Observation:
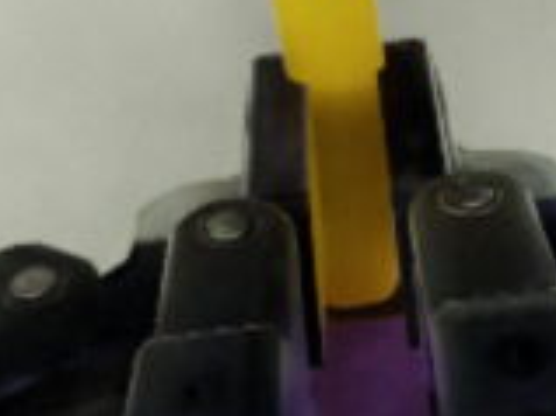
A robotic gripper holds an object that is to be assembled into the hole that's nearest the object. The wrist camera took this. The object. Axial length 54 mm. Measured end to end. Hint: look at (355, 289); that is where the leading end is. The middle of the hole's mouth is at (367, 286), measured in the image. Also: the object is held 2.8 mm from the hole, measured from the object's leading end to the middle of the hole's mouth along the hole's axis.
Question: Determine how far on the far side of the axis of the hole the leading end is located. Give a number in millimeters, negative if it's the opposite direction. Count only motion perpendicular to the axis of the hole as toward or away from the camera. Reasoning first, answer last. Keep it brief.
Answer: Leading end at (355, 289), hole at (367, 286)
Gap along the axis ≈ 2.8 mm
Pushed straight in, it lands at (357, 306)
Its miss has a component of 19.7 px towards the camera
Scale that way ≈ 4.5 px/mm
Offset = 19.7 / 4.5 = 4.4 mm
So: -4.4
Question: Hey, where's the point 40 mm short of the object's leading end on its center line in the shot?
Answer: (328, 15)
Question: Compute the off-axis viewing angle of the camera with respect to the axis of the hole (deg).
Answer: 54°
